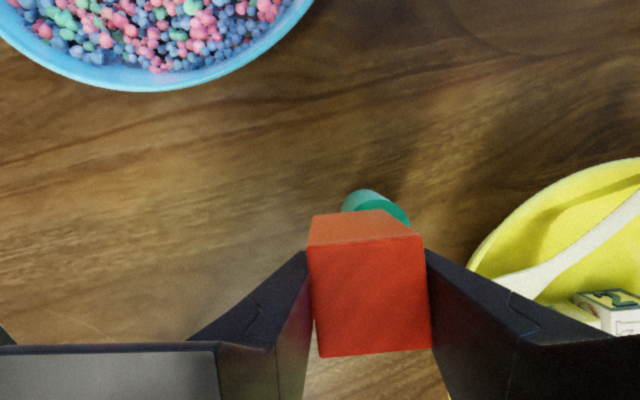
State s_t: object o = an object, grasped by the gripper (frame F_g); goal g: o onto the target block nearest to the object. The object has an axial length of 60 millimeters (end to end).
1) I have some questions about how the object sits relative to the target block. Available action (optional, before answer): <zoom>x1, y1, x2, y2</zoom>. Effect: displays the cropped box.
<zoom>240, 90, 480, 330</zoom>
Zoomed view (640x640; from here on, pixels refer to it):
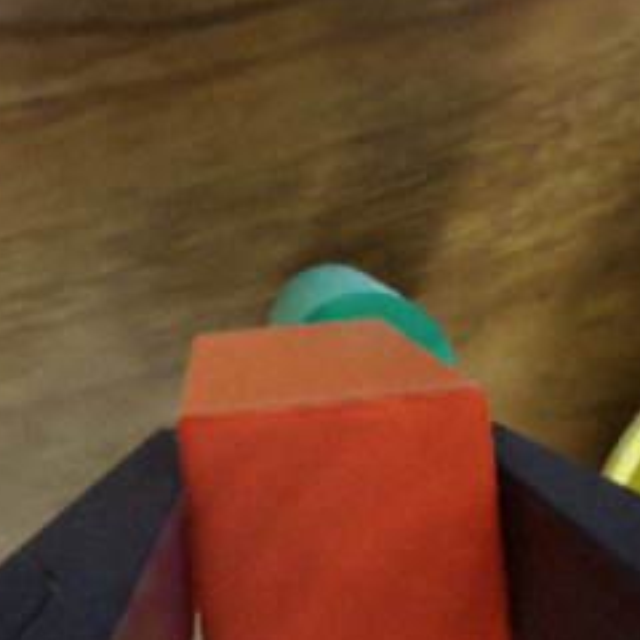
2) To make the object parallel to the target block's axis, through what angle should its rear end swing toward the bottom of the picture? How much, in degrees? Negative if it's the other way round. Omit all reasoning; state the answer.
0
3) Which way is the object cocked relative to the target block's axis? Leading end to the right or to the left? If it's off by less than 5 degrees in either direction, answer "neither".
neither
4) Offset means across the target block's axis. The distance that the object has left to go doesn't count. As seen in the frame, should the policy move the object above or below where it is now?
Above
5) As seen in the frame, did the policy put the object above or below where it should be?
Below
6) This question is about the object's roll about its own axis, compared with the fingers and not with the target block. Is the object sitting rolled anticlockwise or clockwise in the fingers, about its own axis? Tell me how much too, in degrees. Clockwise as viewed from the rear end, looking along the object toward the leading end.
6 degrees anticlockwise
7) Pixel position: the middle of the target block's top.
[368, 375]
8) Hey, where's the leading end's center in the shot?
[298, 418]
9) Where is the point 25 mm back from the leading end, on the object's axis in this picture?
[314, 458]
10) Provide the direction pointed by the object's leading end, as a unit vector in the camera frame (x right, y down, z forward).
[0.01, -0.08, 1.00]
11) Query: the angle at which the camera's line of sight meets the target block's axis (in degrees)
13
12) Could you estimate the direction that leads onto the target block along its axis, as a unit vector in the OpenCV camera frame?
[0.01, -0.09, 1.00]
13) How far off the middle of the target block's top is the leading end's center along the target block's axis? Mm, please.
Unclear when looking along the axis: roughly 0 to 17 mm. A look from the side would settle it.
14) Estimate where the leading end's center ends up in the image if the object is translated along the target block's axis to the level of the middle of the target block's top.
[292, 402]
